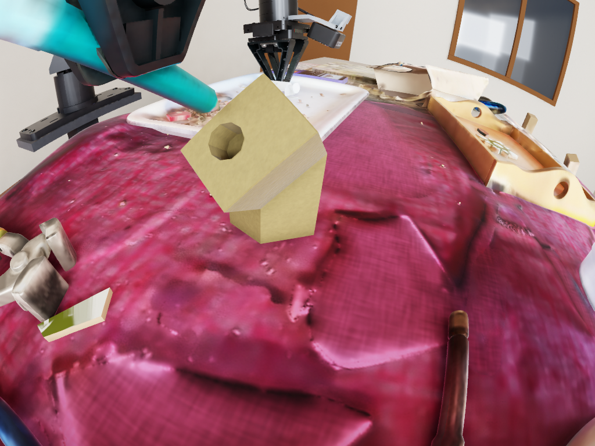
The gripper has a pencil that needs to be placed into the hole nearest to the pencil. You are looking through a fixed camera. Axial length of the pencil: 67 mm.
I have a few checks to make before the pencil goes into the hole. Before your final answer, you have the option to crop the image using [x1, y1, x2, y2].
[160, 70, 300, 210]
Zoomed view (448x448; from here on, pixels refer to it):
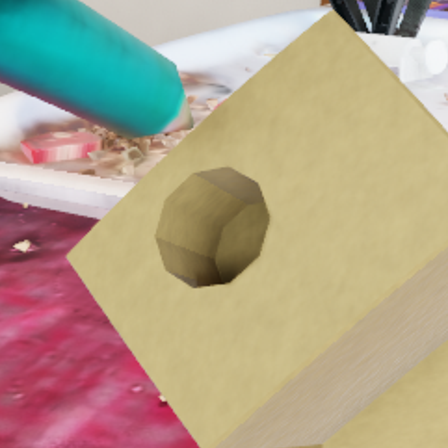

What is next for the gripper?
Swing the pencil's back end 3 degrees toward the top of the picture, pivoting on its leading end. Move the pencil 2.1 mm to the left and 7.2 mm toward the bottom of the picture. Then guide it straight in.
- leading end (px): (190, 124)
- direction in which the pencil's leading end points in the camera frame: [0.17, -0.14, 0.98]
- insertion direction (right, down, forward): [0.18, -0.08, 0.98]
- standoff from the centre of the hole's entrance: 9.6 mm
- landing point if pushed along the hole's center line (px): (232, 154)
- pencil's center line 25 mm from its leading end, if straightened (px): (23, 16)
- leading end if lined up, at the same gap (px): (165, 205)
